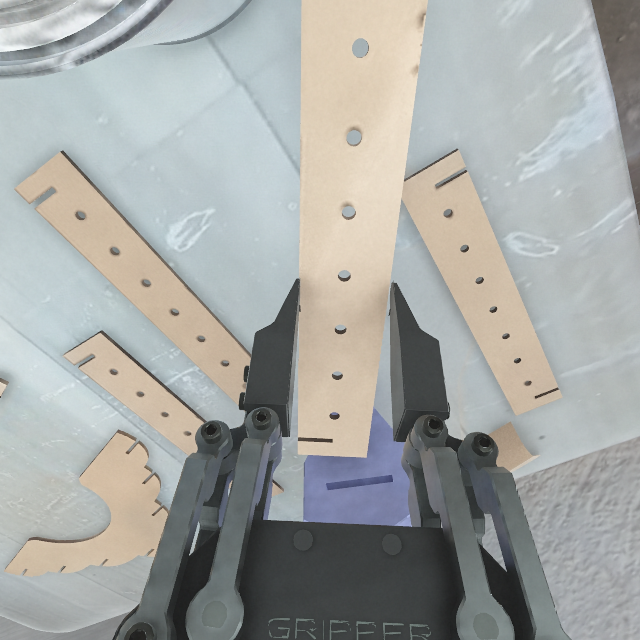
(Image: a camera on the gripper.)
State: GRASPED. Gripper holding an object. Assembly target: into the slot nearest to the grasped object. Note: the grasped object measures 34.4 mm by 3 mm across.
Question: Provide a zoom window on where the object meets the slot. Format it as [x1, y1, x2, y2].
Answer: [150, 220, 450, 520]
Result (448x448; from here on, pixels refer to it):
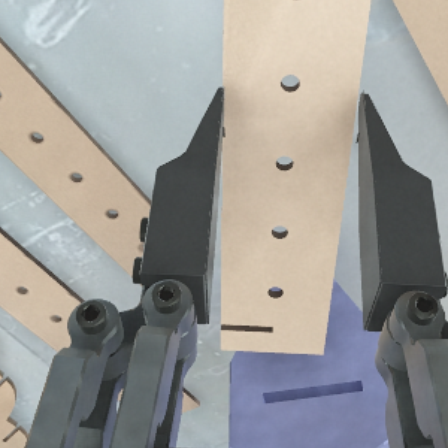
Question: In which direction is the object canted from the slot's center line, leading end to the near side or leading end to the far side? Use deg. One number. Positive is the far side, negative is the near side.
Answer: -1
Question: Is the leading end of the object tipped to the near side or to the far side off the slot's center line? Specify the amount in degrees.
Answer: near side, 1°
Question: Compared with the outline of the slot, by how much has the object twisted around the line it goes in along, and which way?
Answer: Clockwise, 3°.
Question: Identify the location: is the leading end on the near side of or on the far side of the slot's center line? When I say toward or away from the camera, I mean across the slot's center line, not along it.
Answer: far side
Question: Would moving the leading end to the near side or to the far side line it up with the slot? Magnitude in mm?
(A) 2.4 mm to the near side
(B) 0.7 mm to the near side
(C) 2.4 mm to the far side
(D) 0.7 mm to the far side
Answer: A
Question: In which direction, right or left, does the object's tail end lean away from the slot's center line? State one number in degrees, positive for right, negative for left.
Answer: 12
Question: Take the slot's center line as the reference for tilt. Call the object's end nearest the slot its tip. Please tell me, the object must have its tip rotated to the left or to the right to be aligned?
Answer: To the right.
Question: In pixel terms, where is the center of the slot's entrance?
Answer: (312,392)
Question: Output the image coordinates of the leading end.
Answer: (271,348)
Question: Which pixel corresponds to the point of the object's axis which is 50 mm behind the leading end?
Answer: (280,234)
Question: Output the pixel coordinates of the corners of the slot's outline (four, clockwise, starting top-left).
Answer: (262,393), (361,380), (363,391), (262,403)
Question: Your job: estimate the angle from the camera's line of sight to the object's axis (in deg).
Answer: 40°
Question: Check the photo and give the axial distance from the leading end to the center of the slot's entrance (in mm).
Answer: 25.0 mm
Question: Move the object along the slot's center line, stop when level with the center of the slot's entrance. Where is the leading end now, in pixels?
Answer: (283,393)
